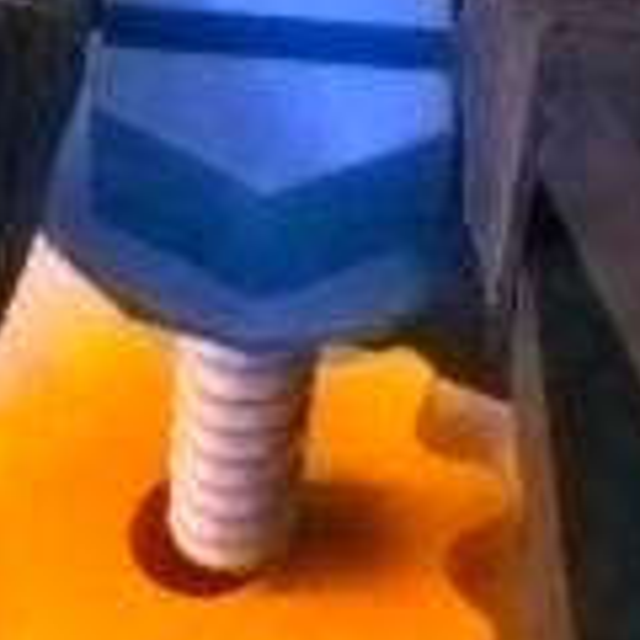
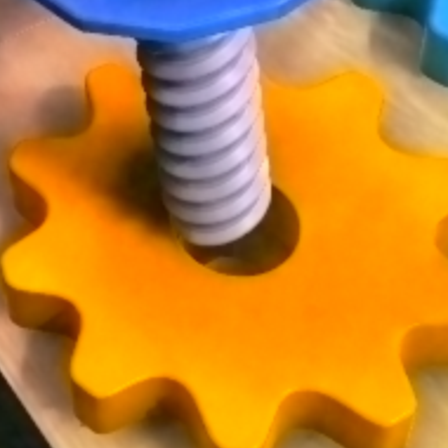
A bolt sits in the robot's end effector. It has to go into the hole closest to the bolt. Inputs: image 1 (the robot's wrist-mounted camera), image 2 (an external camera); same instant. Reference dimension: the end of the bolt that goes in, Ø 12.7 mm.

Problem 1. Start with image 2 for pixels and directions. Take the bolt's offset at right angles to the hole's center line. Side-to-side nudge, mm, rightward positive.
2.3 mm

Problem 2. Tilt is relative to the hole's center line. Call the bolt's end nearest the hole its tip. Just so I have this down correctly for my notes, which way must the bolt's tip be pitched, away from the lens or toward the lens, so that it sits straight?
Away

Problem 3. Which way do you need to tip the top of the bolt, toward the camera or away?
toward

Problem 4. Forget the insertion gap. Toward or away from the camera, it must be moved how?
Toward the camera

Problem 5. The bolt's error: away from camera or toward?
Away from the camera.

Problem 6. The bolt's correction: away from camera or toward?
Toward the camera.

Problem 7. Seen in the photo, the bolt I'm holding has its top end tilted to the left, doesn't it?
Yes
